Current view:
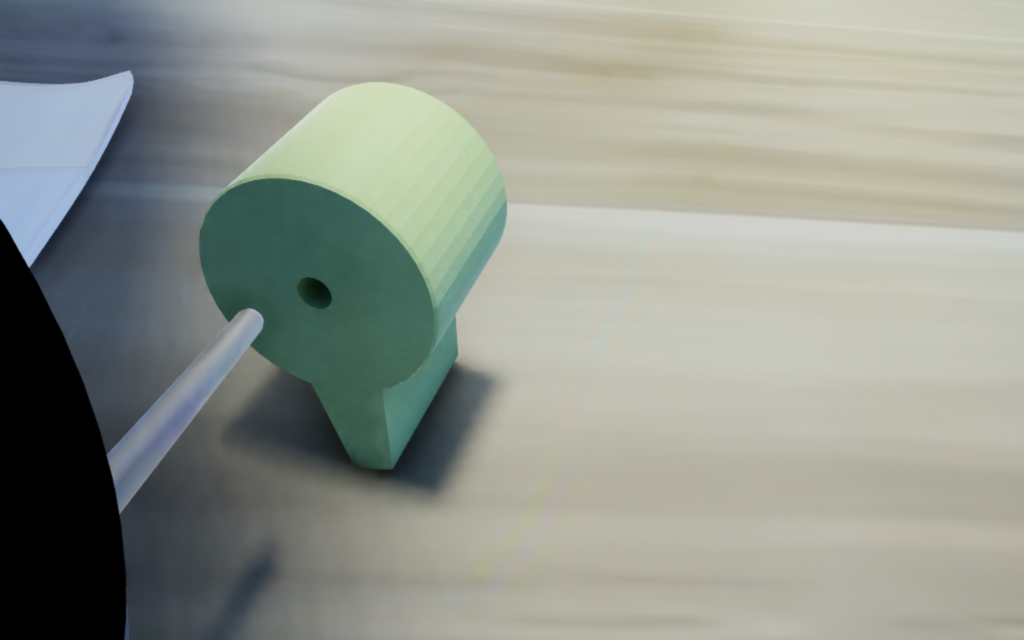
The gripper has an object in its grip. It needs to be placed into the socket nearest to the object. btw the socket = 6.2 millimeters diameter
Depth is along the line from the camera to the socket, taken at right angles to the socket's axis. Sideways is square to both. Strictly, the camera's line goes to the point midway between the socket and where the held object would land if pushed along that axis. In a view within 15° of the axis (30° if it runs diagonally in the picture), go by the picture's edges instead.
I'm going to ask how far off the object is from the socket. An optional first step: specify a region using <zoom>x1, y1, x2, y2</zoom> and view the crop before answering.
<zoom>160, 150, 490, 480</zoom>
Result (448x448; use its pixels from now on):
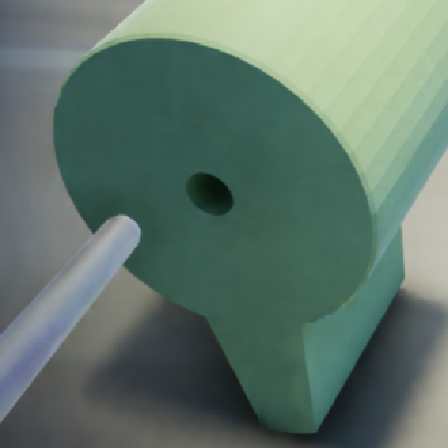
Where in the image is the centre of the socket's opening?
x=209, y=194
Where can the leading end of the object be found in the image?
x=129, y=224
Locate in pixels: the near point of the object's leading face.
x=137, y=214
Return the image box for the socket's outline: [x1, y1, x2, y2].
[186, 172, 233, 215]
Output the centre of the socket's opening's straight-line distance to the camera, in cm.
15.6 cm
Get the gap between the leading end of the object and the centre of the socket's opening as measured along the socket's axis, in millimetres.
18
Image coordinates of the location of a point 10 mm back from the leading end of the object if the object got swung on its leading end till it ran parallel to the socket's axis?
x=77, y=283
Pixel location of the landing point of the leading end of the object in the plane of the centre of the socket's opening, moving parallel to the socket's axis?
x=210, y=132
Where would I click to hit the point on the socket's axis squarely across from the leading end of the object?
x=132, y=287
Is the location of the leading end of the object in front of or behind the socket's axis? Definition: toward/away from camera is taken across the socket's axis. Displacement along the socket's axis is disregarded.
in front
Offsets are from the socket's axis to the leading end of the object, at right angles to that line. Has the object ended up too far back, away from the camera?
No
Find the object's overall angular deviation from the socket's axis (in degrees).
2
